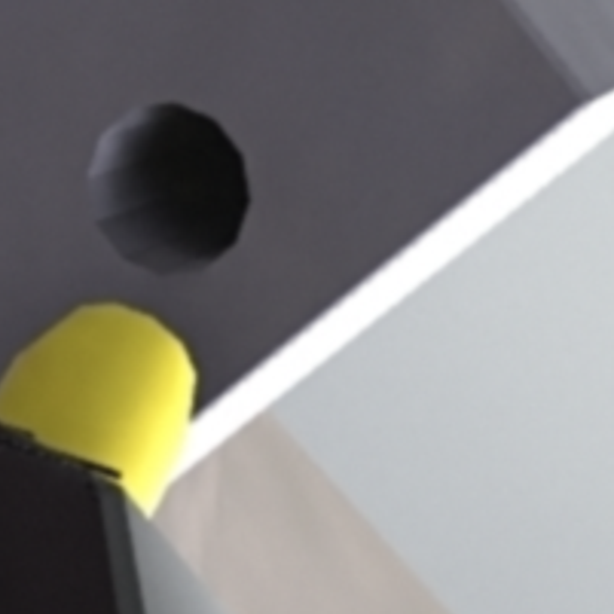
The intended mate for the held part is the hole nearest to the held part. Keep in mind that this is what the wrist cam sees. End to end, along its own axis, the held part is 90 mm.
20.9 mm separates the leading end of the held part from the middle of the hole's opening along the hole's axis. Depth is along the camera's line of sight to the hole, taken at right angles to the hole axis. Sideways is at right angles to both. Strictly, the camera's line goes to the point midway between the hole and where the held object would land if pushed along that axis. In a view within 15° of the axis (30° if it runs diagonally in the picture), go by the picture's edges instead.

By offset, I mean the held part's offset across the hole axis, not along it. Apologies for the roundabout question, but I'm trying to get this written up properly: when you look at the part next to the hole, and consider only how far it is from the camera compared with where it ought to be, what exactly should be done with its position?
Move it farther from the camera
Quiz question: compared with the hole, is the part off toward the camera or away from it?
Toward it
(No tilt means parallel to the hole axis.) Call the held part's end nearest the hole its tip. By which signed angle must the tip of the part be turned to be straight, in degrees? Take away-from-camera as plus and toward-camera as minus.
+16°
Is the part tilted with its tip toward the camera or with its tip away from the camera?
It's tilted 16° with its tip toward the camera.
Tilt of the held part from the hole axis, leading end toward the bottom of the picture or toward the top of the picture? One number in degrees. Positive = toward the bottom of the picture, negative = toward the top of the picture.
-25
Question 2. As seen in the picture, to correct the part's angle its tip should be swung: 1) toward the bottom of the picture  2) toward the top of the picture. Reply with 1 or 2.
1
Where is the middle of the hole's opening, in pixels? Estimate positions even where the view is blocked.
(167, 189)
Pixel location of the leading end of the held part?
(124, 362)
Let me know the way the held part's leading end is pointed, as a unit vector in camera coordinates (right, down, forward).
[0.36, -0.54, 0.76]
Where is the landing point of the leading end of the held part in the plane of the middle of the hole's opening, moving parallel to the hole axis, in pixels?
(276, 283)
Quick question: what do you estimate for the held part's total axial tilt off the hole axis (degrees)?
29
